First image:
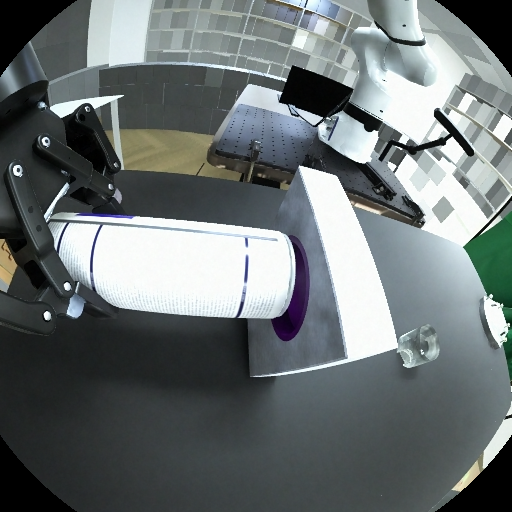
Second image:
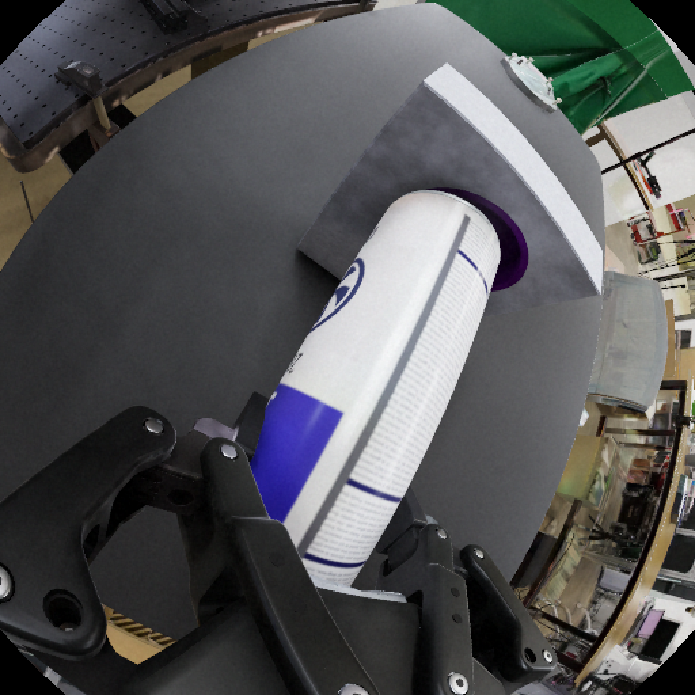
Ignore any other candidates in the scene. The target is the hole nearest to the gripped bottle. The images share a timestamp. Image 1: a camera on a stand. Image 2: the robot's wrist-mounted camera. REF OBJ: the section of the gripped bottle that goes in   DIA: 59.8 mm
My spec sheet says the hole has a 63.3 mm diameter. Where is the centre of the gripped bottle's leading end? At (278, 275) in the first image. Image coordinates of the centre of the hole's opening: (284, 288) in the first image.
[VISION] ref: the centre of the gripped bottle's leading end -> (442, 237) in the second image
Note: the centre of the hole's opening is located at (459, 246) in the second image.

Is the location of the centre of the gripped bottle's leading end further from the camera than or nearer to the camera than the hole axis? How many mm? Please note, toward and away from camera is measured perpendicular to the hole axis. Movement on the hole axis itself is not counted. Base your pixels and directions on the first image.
Further, 5.5 mm
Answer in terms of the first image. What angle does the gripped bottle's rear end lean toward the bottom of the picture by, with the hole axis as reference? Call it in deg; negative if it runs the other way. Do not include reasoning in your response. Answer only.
0
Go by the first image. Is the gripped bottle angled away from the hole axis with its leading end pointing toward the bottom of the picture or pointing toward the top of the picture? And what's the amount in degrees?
0 degrees
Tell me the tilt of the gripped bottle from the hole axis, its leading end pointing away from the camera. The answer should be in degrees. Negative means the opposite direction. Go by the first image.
1
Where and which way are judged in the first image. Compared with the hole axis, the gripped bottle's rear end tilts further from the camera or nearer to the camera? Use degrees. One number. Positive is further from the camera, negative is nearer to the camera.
-1
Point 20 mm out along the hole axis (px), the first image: (255, 286)
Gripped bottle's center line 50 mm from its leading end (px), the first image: (205, 269)
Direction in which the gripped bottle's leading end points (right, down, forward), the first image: [0.96, 0.09, 0.25]
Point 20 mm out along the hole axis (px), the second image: (447, 274)
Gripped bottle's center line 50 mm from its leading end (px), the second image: (403, 318)
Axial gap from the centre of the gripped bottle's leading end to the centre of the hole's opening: 3.3 mm
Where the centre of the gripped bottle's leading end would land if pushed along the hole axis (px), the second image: (444, 233)
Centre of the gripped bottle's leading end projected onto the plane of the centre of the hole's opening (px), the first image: (282, 275)
